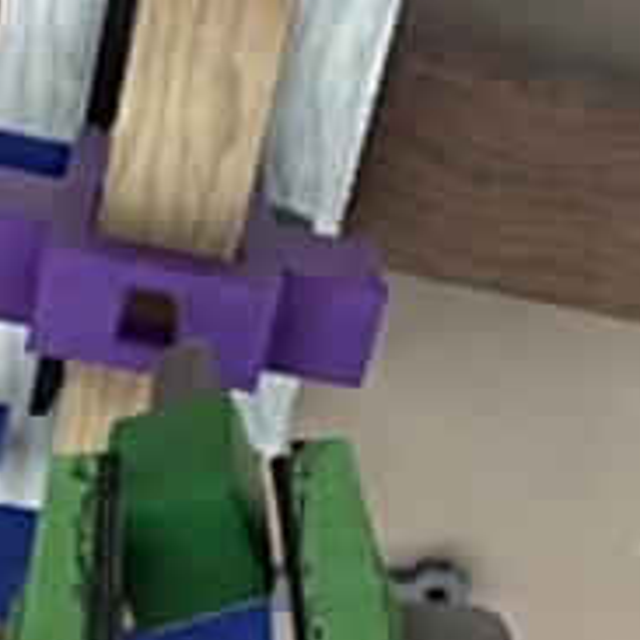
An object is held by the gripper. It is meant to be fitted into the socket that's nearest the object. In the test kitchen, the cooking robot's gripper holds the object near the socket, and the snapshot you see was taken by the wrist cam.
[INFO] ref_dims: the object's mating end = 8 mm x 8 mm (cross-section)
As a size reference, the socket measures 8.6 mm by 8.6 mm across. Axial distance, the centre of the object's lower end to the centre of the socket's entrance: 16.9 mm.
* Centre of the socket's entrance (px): (152, 321)
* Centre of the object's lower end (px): (189, 359)
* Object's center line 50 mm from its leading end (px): (186, 554)
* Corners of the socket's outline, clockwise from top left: (127, 287), (189, 299), (176, 354), (116, 343)
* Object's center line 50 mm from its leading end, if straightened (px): (184, 557)
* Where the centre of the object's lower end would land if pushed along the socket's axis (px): (190, 311)
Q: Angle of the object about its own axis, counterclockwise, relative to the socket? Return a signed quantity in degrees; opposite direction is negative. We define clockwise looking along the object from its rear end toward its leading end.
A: +30
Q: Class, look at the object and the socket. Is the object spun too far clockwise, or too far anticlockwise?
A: anticlockwise
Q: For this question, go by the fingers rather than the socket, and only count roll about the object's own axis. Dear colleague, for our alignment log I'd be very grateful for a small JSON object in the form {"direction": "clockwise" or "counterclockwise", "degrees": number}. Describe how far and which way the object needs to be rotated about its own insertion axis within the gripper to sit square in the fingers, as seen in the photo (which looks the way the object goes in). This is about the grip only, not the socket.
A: {"direction": "clockwise", "degrees": 17}
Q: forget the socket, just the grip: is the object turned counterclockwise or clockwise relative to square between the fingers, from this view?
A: counterclockwise
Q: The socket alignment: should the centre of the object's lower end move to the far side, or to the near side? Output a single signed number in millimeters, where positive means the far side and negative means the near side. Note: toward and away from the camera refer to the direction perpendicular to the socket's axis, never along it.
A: +2.0
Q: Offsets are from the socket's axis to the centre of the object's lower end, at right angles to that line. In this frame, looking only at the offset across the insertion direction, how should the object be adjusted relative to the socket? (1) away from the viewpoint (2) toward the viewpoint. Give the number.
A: 1
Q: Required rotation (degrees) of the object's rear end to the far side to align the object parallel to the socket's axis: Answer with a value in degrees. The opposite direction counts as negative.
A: 0
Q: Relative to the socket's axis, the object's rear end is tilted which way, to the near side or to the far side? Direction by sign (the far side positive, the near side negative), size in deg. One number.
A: 0
